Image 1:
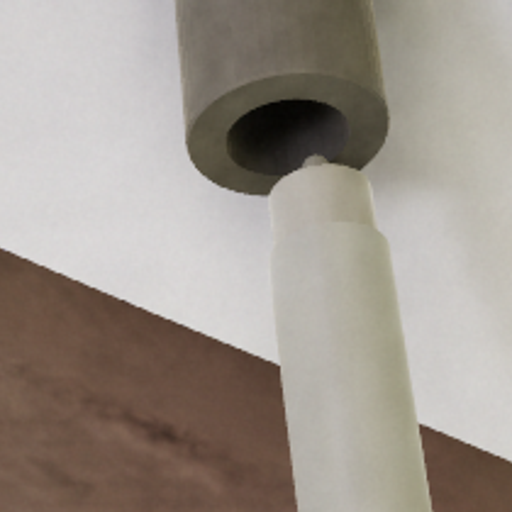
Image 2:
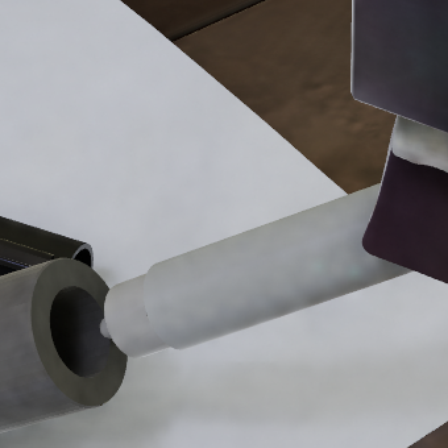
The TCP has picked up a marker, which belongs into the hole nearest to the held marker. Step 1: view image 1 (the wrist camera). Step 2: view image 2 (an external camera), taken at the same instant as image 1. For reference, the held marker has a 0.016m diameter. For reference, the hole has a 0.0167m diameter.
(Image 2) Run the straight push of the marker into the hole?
No. Tilt the marker's back end 2° down in the image, pivoting on its leading end. Shift the marker 1 mm up in the image and 4 mm towards the camera. Then push it straight in.
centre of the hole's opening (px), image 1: (287, 138)
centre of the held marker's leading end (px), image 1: (314, 158)
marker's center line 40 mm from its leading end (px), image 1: (350, 418)
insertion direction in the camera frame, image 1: [-0.06, -0.92, 0.40]
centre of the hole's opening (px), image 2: (80, 331)
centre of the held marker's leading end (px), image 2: (102, 330)
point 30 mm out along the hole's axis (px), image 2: (214, 292)
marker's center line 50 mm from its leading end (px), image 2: (326, 253)
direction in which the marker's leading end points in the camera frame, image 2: [-0.78, 0.32, 0.53]
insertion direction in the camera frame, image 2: [-0.80, 0.28, 0.53]
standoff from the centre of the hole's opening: 2 mm
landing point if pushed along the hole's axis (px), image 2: (95, 332)
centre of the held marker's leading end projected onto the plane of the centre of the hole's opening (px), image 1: (313, 148)
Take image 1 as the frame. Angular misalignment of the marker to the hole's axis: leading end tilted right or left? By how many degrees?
left, 1°
